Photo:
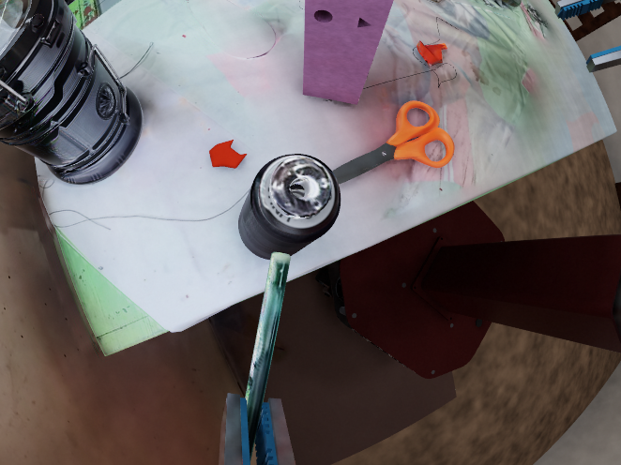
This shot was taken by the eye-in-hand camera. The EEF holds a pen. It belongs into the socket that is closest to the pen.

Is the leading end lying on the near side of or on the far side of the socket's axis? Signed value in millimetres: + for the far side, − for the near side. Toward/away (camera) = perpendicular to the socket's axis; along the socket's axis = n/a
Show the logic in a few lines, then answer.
Leading end at [281, 253], socket at [323, 16]
Gap along the axis ≈ 137.7 mm
Pushed straight in, it lands at [324, 19]
Its miss has a component of 3.0 px to the far side
Scale that way ≈ 1.15 px/mm
Offset = 3.0 / 1.15 = 2.6 mm
Final answer: 2.6

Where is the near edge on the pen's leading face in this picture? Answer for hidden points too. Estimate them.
[281, 252]

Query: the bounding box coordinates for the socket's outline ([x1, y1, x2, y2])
[313, 9, 332, 22]

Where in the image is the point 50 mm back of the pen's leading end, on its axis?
[261, 362]

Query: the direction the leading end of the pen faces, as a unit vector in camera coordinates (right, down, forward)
[0.18, -0.98, -0.01]
